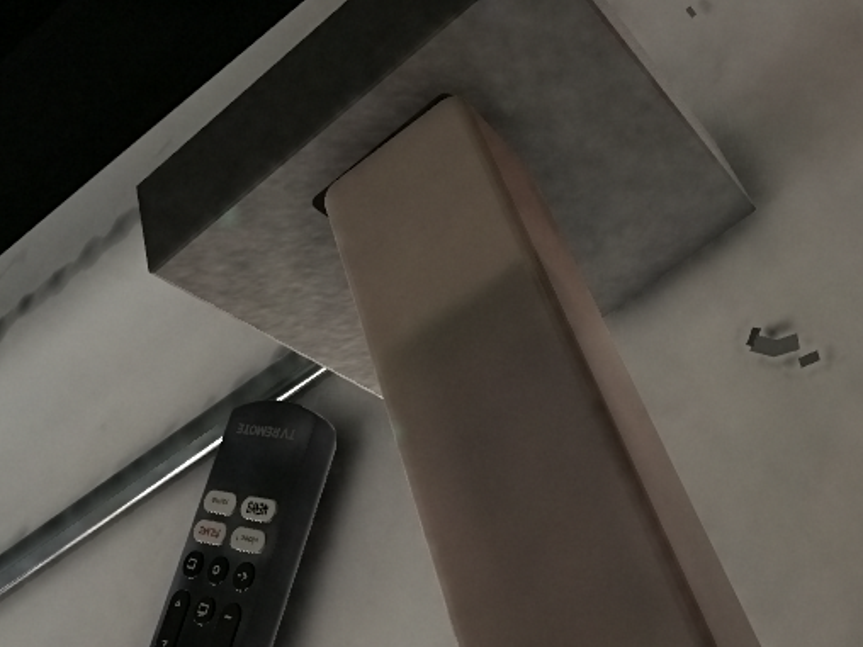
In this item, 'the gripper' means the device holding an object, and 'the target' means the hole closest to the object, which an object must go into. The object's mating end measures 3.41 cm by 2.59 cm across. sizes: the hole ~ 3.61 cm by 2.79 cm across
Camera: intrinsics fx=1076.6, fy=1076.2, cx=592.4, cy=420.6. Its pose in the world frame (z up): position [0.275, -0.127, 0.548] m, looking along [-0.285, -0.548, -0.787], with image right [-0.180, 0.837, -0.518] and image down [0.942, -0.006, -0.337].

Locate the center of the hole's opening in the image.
(421, 184)

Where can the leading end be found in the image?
(426, 176)

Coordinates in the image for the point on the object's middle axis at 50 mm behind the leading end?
(495, 361)

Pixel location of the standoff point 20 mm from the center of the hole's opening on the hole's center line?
(445, 252)

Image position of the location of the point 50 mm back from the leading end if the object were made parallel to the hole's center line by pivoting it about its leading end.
(497, 365)

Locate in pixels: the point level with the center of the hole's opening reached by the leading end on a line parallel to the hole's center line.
(421, 163)

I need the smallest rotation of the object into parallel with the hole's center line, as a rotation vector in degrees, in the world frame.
[-1, 1, -1]

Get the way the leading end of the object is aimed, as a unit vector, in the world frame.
[-0.82, -0.58, -0.02]

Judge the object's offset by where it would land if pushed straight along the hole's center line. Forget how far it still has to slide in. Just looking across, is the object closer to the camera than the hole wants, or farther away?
closer

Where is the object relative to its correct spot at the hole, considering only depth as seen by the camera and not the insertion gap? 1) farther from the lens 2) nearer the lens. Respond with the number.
2

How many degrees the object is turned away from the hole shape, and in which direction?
3° clockwise

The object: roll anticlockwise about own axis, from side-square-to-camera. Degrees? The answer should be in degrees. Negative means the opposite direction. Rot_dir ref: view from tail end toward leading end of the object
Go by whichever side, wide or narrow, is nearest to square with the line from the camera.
21

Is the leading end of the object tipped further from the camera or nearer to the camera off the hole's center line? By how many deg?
Further, 1°

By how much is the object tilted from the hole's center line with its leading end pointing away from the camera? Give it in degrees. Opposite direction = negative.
1
